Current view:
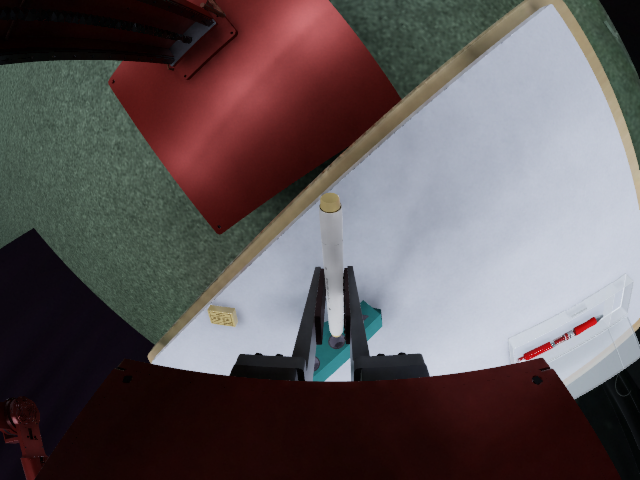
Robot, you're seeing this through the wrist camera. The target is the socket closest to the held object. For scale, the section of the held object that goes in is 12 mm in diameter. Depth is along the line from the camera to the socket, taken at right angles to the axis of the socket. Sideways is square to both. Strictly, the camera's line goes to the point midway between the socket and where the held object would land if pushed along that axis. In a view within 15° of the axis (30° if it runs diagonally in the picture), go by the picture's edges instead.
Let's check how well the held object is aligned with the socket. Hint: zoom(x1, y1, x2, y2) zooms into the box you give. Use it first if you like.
zoom(290, 280, 390, 380)
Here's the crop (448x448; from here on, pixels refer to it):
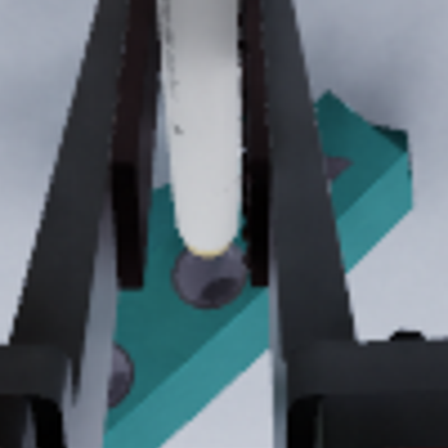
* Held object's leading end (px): (208, 236)
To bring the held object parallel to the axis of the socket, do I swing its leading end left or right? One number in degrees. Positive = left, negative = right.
-10
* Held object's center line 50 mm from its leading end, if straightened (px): (151, 121)
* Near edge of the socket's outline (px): (223, 300)
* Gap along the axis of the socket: 11.4 mm
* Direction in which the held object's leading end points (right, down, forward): [0.07, 0.70, 0.71]
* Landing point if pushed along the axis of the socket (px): (218, 257)
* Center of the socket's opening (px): (209, 273)
